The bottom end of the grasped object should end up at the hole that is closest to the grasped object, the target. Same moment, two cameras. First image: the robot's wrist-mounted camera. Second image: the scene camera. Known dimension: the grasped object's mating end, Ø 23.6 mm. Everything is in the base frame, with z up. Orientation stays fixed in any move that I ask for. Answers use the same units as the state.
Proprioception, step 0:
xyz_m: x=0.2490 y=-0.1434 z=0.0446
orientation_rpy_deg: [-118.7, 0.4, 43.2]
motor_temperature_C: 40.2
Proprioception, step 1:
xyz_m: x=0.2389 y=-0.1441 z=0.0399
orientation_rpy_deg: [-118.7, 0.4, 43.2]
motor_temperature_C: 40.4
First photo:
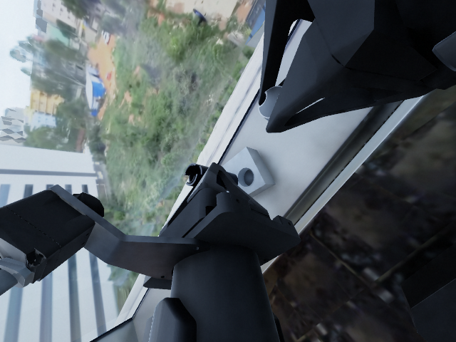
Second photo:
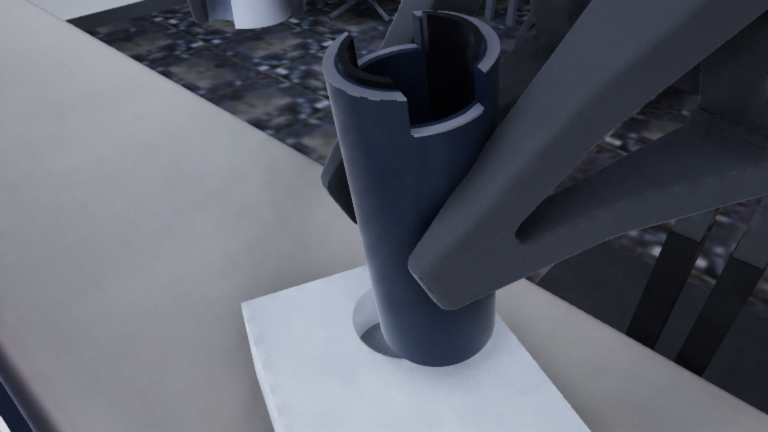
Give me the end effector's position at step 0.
x=0.2490 y=-0.1434 z=0.0446

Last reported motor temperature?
40.4 C

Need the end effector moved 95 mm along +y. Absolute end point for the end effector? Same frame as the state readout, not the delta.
x=0.2389 y=-0.0491 z=0.0399
